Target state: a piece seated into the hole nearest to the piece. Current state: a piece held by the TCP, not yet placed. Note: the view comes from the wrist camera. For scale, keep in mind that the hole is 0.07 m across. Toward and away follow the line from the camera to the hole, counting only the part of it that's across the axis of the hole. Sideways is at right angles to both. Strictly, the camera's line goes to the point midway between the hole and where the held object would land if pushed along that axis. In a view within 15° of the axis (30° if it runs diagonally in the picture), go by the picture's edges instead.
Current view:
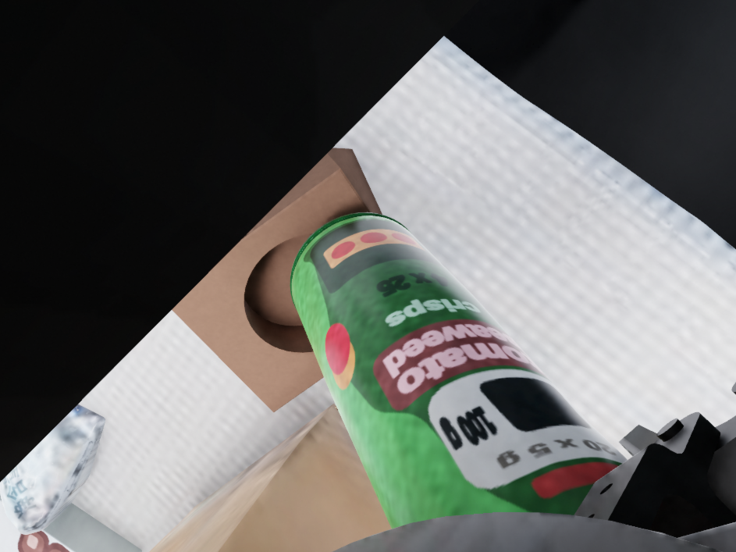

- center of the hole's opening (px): [311, 295]
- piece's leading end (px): [356, 275]
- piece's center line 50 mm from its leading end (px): [389, 325]
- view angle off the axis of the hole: 30 degrees
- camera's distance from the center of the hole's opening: 30.9 cm
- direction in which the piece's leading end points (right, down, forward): [-0.25, -0.41, 0.88]
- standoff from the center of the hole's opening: 13 mm
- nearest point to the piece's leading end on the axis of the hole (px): [316, 307]
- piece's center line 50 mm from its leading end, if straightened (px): [388, 325]
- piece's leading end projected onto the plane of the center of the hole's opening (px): [349, 263]
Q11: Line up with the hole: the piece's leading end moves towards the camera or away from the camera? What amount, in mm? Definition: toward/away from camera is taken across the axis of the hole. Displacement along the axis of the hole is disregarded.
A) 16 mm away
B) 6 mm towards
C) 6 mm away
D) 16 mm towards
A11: C
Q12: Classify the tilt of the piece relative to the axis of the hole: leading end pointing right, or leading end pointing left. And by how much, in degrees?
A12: 0 degrees
